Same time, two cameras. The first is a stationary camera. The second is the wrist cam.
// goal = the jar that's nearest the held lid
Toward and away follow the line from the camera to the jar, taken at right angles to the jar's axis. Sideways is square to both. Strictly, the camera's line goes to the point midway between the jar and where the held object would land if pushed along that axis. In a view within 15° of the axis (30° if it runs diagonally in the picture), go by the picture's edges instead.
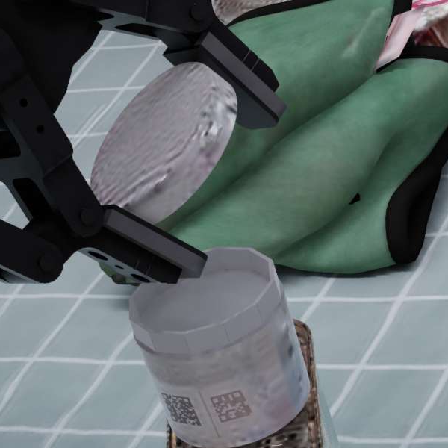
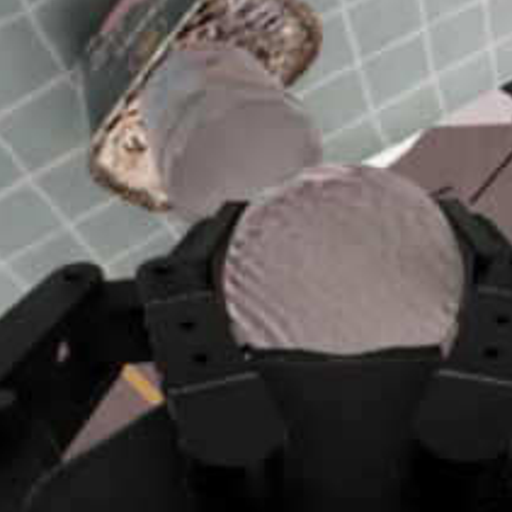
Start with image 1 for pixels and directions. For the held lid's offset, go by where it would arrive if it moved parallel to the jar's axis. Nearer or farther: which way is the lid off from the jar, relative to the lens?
Farther
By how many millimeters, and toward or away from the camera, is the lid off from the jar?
4.5 mm away from the camera.
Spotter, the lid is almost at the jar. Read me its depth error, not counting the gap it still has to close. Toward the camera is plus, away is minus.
-4.5 mm
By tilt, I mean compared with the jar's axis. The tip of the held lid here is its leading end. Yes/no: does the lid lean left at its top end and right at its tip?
yes
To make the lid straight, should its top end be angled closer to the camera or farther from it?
It should be angled farther from the camera.
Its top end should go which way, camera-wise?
Away from the camera.
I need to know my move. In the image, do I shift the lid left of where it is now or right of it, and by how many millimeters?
Left of it, 5.8 mm
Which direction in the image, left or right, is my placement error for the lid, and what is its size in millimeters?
Right, 5.8 mm
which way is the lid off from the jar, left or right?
right
